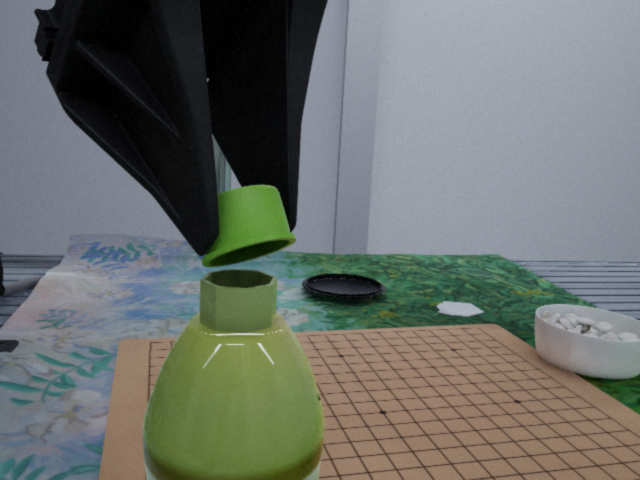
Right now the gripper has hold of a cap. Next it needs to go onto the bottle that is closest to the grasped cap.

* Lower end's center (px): (250,252)
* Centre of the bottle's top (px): (239,278)
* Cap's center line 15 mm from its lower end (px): (238,211)
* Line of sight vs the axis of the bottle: 75°
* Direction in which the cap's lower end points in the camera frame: [0.28, 0.95, -0.15]
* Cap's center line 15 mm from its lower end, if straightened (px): (251,209)
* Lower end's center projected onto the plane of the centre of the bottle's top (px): (249,280)
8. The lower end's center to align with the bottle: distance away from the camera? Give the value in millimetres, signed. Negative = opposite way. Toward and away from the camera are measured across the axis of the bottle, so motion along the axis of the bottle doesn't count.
+3.0
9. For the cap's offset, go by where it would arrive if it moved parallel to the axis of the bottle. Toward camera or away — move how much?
3.0 mm away from the camera.
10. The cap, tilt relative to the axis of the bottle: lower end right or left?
Right
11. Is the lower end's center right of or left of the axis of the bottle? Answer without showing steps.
Right
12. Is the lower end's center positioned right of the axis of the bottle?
Yes
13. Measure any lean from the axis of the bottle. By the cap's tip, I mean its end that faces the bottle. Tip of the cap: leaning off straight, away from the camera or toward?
Toward
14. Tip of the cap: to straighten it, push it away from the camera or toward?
Away
